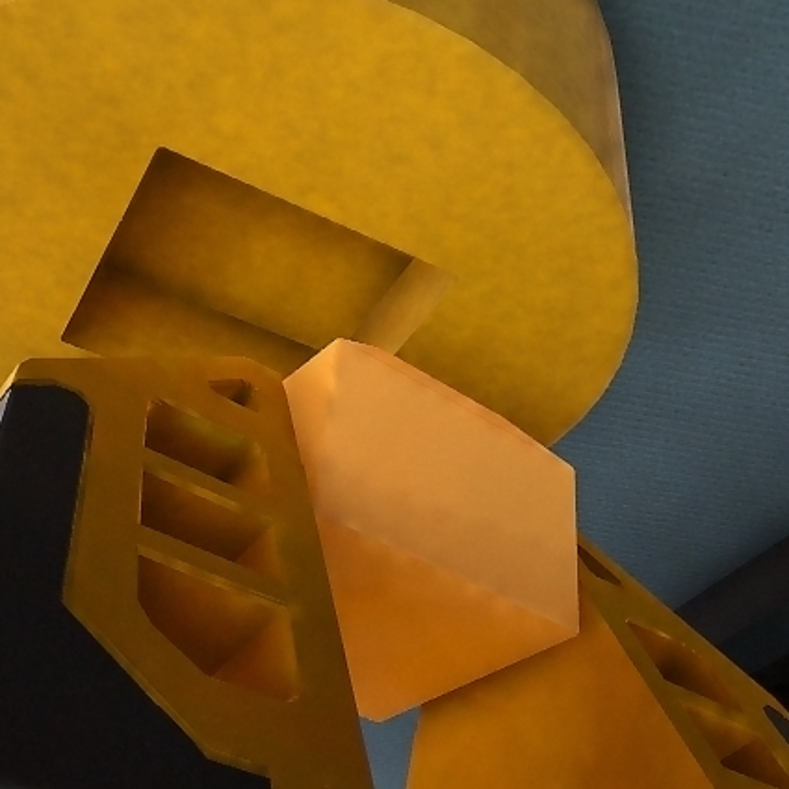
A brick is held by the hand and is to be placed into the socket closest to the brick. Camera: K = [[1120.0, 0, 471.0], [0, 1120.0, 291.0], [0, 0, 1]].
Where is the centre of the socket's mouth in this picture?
(252, 310)
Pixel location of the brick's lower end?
(374, 433)
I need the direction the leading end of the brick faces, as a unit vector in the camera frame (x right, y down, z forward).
[0.04, -0.74, 0.68]
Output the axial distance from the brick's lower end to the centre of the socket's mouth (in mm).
16.0 mm
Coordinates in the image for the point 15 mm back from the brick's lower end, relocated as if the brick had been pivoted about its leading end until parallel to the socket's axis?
(361, 549)
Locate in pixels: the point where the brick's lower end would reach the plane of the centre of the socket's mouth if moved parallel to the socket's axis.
(384, 329)
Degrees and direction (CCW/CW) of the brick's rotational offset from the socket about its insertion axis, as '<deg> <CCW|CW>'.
10 CW
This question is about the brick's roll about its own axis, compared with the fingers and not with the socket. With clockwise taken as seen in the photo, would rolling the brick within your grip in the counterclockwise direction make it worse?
No
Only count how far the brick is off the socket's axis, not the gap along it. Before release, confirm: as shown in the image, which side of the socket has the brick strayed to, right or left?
Right
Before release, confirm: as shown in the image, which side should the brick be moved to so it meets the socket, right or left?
Left
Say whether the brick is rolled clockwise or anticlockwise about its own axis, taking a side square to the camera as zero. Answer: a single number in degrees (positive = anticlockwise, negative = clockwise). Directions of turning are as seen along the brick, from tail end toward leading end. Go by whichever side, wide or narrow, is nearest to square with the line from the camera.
-34
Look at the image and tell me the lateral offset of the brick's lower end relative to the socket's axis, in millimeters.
16.3 mm
